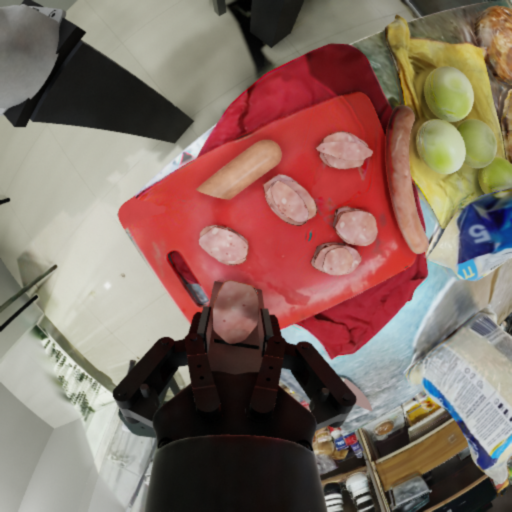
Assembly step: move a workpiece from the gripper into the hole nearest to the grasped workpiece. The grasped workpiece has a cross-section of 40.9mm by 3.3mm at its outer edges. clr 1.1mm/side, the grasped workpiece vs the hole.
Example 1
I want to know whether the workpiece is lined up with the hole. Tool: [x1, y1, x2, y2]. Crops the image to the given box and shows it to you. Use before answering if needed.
[190, 260, 310, 380]
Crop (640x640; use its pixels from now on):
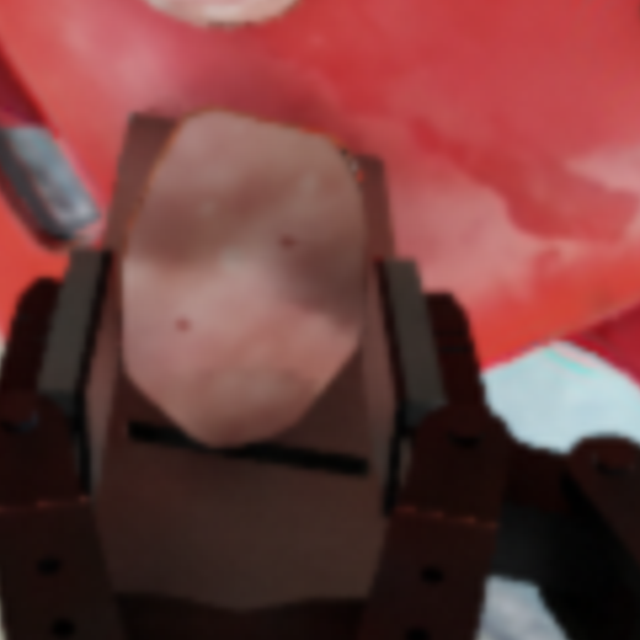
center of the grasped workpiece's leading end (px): [252, 439]
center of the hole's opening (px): [248, 450]
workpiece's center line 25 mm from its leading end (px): [246, 322]
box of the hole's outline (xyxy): [124, 421, 370, 477]
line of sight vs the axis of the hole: 49°
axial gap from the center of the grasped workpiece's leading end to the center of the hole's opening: 4.1 mm
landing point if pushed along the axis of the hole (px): [247, 456]
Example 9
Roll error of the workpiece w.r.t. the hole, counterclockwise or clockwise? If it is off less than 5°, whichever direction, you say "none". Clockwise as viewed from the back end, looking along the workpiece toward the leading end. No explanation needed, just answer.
counterclockwise
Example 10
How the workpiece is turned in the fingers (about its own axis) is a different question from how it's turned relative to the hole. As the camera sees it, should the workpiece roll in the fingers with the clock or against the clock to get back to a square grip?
with the clock
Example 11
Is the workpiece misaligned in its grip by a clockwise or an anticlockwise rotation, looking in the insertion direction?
Anticlockwise
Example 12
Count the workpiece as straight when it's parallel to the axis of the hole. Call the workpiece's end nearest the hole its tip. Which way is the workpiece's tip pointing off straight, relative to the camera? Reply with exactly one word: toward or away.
away
